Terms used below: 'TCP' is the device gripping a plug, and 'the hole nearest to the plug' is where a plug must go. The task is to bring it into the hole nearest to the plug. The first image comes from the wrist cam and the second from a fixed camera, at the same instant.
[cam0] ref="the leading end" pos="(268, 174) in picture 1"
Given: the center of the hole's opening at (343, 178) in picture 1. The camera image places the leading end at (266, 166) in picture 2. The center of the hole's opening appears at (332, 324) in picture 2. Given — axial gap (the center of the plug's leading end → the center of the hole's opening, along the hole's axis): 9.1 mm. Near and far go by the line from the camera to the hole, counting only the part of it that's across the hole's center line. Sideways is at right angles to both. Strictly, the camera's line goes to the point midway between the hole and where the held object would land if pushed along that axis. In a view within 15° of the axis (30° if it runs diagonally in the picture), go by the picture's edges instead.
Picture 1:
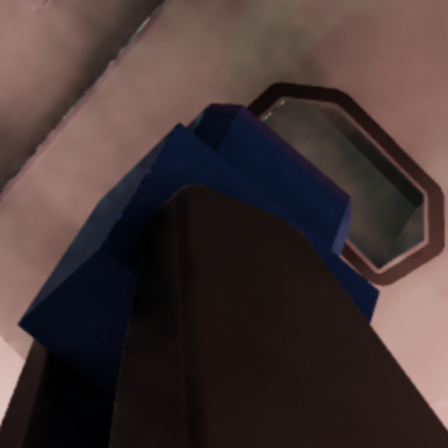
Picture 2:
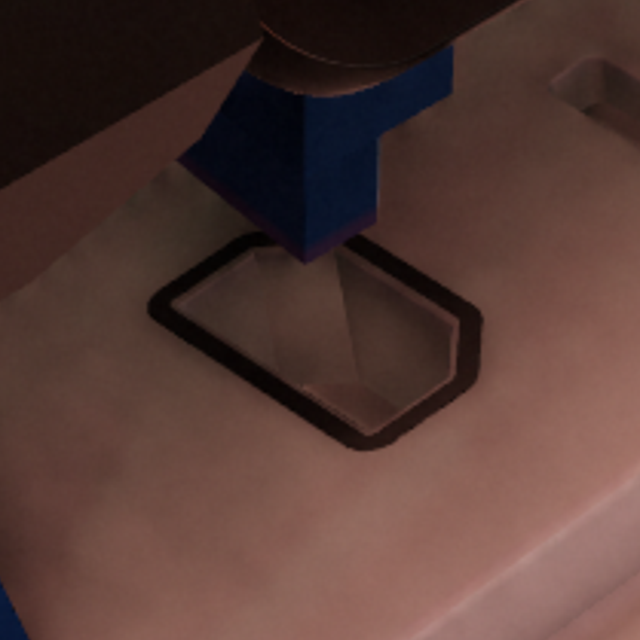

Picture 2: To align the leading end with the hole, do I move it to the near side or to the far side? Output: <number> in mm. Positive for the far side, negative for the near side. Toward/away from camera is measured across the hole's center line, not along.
-6
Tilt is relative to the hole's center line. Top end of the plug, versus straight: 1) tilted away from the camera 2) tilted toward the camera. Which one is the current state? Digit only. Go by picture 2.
2
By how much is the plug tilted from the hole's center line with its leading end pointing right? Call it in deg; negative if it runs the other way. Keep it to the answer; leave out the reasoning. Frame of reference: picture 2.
-8.3
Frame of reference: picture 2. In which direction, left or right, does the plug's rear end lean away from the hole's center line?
right
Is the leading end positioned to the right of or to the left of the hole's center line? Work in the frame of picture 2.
left
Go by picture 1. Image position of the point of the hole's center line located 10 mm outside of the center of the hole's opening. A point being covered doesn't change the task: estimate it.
(301, 233)
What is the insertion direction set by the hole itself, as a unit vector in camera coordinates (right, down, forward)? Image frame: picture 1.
[0.54, -0.49, 0.69]
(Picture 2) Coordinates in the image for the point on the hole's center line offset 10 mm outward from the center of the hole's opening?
(309, 205)
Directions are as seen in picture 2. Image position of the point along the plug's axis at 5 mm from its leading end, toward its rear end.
(267, 108)
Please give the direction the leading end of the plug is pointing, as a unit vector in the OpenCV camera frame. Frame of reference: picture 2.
[-0.05, 0.73, 0.68]
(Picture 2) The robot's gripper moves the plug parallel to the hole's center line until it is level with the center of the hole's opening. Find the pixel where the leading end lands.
(287, 275)
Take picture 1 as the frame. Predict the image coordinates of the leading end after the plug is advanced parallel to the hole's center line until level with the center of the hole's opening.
(309, 127)
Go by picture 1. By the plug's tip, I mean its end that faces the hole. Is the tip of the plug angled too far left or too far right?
Too far left
